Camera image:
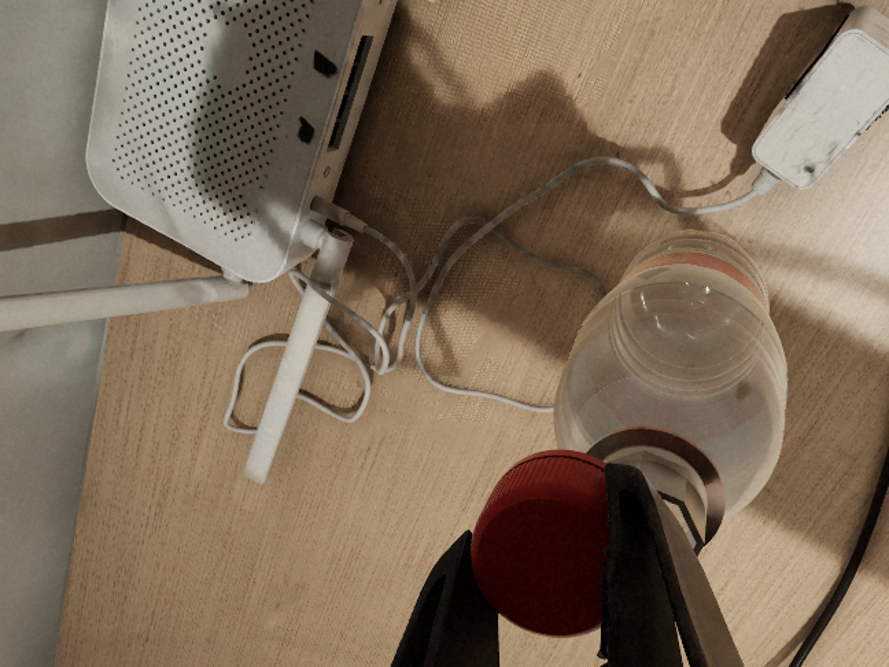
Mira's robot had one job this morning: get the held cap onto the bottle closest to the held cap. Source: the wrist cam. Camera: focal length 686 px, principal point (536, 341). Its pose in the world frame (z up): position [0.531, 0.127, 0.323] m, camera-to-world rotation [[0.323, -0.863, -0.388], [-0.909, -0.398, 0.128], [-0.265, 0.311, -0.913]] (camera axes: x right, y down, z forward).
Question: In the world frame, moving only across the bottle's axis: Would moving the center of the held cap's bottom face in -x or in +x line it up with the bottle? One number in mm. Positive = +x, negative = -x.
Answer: 0.8
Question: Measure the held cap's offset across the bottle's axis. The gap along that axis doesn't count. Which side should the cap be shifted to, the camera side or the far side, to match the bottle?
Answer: The far side, 0.8 mm.
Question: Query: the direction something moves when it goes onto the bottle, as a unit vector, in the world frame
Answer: [0.00, 0.00, -1.00]
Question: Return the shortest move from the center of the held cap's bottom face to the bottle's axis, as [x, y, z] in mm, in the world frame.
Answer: [0.8, -14.5, 0.0]
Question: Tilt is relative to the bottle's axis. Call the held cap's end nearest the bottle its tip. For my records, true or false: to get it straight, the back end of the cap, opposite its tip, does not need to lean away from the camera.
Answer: False
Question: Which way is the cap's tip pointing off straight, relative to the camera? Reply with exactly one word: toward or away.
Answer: away
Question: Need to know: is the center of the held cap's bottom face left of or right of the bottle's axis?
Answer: left
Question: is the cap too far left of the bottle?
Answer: yes
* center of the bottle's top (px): (637, 538)
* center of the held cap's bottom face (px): (565, 522)
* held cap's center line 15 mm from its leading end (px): (550, 562)
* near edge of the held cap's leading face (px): (585, 453)
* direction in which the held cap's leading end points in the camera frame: [0.21, -0.22, 0.95]
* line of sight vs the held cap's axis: 29°
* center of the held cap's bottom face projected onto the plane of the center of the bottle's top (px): (570, 510)
